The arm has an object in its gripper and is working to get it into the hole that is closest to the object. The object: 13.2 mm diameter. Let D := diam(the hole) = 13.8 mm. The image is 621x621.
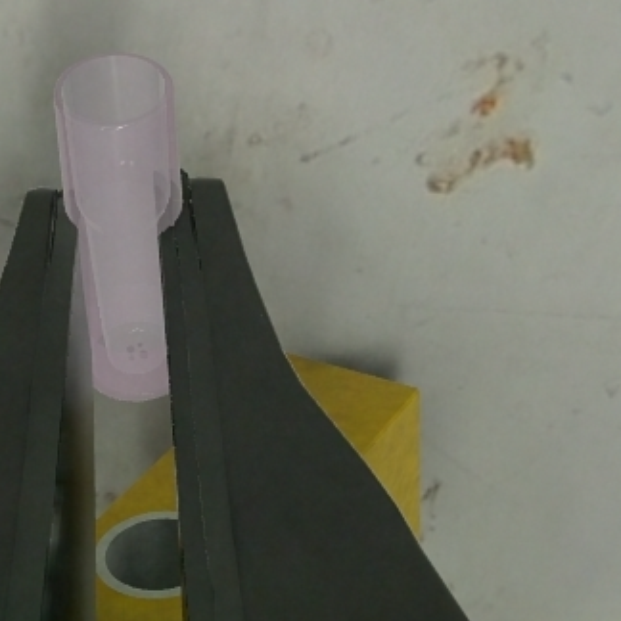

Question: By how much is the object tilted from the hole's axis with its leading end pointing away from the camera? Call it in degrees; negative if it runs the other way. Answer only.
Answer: 17

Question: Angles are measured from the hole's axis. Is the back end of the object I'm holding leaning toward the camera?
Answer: Yes.

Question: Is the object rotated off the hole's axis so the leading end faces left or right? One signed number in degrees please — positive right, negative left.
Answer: -1

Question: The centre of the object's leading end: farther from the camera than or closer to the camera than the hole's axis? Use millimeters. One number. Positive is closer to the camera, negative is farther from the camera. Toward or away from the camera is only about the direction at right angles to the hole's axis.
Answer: 0.0

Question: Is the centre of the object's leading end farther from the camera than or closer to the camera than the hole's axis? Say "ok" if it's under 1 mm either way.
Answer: ok
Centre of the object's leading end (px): [137, 358]
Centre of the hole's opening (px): [159, 553]
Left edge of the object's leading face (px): [80, 364]
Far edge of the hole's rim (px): [156, 518]
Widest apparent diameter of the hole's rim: 110 px
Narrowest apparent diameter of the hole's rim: 71 px
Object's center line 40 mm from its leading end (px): [113, 87]
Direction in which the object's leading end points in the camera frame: [0.05, 0.69, 0.72]
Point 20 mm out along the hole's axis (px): [145, 421]
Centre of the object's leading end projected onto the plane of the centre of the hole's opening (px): [159, 553]
